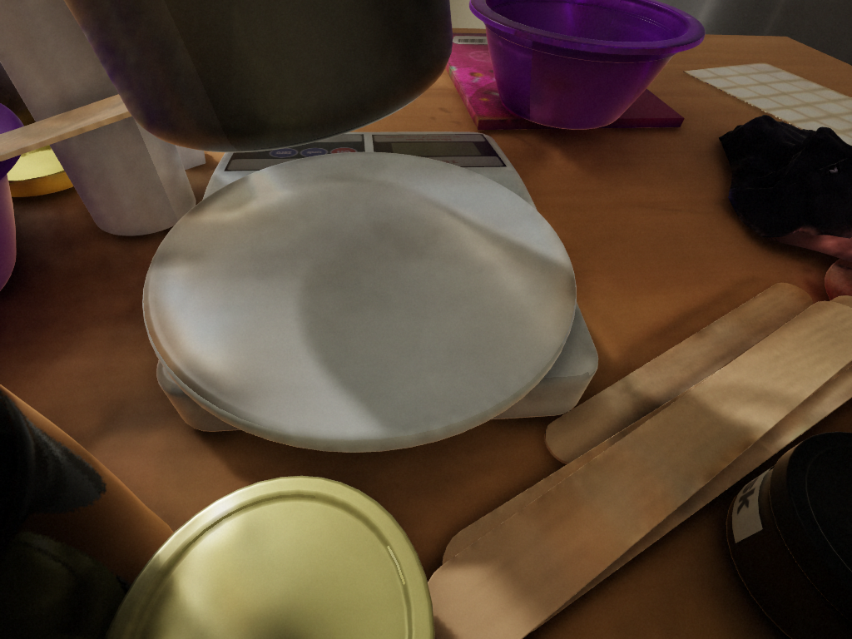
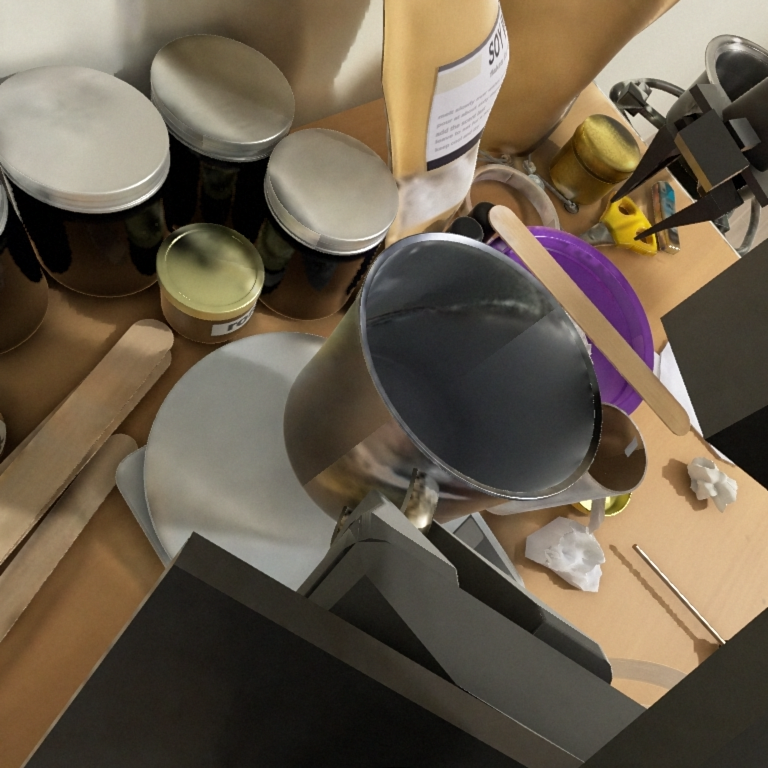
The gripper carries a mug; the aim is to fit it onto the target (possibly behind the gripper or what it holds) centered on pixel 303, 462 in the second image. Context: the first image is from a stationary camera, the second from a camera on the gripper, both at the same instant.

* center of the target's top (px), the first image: (369, 248)
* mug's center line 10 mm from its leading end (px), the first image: (288, 43)
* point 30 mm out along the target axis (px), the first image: (366, 176)
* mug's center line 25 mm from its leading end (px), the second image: (402, 419)
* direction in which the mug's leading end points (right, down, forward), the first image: [0.11, 0.65, 0.75]
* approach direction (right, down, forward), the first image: [-0.06, 0.68, 0.74]
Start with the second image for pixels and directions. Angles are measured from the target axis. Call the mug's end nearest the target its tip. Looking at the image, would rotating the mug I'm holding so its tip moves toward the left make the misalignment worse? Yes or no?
Yes
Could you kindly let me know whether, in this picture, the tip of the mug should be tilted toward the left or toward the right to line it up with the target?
The tip should be tilted toward the right.
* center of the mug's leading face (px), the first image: (300, 80)
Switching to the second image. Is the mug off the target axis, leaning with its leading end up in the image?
no
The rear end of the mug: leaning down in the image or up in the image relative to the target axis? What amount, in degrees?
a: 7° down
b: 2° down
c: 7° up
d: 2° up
c
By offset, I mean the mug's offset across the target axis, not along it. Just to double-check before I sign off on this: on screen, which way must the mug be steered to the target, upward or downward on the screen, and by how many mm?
Downward, 1.9 mm
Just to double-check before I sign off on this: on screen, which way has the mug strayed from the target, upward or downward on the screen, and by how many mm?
Upward, 1.9 mm
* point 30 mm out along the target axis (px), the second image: (316, 450)
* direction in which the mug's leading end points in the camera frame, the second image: [-0.47, 0.42, 0.78]
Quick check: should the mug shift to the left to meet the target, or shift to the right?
It should shift to the left.
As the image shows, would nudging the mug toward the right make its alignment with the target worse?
Yes
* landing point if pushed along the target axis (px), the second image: (342, 461)
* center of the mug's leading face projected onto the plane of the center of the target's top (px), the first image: (321, 230)
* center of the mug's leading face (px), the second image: (375, 438)
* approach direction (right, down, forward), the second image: [-0.36, 0.33, 0.87]
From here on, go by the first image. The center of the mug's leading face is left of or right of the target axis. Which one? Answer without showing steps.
left
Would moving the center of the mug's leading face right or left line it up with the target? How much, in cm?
1.75 cm right
